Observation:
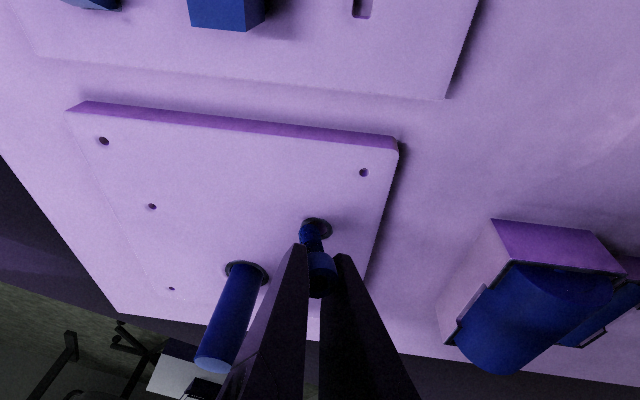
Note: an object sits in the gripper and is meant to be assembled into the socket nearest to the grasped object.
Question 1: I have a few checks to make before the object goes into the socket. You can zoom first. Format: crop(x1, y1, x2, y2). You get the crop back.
crop(250, 180, 360, 290)
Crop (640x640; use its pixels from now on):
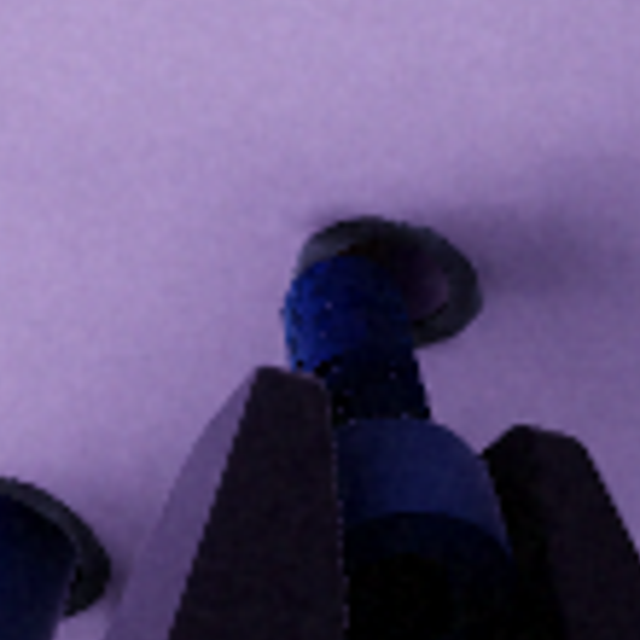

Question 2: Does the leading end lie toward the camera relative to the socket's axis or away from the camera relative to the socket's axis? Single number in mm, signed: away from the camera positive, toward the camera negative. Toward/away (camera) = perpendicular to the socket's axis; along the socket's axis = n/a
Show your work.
Leading end at (340, 301), socket at (385, 286)
Gap along the axis ≈ 3.3 mm
Pushed straight in, it lands at (347, 266)
Its miss has a component of 13.0 px toward the camera
Scale that way ≈ 10.24 px/mm
Offset = 13.0 / 10.24 = 1.3 mm
Final answer: -1.3

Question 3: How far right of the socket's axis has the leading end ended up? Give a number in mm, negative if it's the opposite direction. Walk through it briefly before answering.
Leading end at (340, 301), socket at (385, 286)
Gap along the axis ≈ 3.3 mm
Pushed straight in, it lands at (347, 266)
Its miss has a component of 40.9 px left
Scale that way ≈ 14.56 px/mm
Offset = 40.9 / 14.56 = 2.8 mm
Final answer: -2.8

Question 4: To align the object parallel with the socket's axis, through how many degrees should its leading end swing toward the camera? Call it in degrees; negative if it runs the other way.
14

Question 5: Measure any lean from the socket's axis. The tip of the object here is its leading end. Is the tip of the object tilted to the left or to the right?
The tip is tilted to the left.

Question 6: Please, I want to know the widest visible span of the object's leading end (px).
121

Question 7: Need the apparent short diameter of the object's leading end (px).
99

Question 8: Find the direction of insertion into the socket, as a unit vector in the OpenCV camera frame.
[0.11, -0.63, 0.77]

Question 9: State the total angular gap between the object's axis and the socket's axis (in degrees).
19
